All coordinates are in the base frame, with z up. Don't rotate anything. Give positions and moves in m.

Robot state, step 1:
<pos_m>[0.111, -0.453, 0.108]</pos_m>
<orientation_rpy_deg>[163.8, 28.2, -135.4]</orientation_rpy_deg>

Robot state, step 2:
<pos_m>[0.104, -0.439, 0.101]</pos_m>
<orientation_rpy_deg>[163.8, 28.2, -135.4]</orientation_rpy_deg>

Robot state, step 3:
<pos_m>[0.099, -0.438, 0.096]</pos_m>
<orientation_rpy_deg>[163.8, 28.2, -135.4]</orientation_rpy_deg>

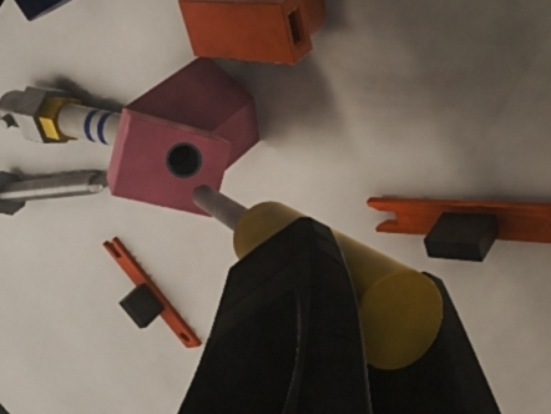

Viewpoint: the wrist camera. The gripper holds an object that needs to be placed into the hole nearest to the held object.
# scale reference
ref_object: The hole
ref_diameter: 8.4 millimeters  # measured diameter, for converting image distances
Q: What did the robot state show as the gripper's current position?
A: [0.099, -0.438, 0.096]

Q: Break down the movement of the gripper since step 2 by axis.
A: [-0.005, 0.001, -0.005]

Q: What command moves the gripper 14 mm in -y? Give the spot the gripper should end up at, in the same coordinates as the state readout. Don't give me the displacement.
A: [0.099, -0.452, 0.096]
